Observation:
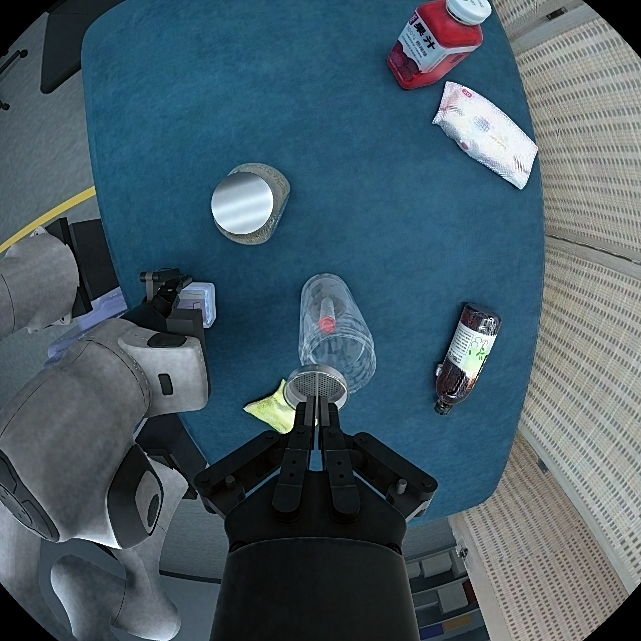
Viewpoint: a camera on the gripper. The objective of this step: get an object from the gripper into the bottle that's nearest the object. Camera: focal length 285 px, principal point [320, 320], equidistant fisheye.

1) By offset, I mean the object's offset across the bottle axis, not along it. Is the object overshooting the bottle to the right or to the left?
left
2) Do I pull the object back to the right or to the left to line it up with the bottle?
right
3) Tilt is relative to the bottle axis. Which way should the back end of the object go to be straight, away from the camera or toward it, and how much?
Toward the camera, 9 degrees.
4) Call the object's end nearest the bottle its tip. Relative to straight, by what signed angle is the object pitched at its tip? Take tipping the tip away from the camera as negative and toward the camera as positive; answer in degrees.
+9°
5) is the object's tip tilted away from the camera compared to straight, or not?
no
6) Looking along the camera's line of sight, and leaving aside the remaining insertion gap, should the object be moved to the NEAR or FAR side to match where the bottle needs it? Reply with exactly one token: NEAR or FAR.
NEAR
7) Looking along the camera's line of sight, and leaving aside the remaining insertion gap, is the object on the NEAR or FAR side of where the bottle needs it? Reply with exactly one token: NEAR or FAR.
FAR
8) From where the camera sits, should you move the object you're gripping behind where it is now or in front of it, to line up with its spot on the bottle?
In front
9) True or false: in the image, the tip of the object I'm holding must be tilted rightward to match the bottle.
False
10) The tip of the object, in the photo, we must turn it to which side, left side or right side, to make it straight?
left
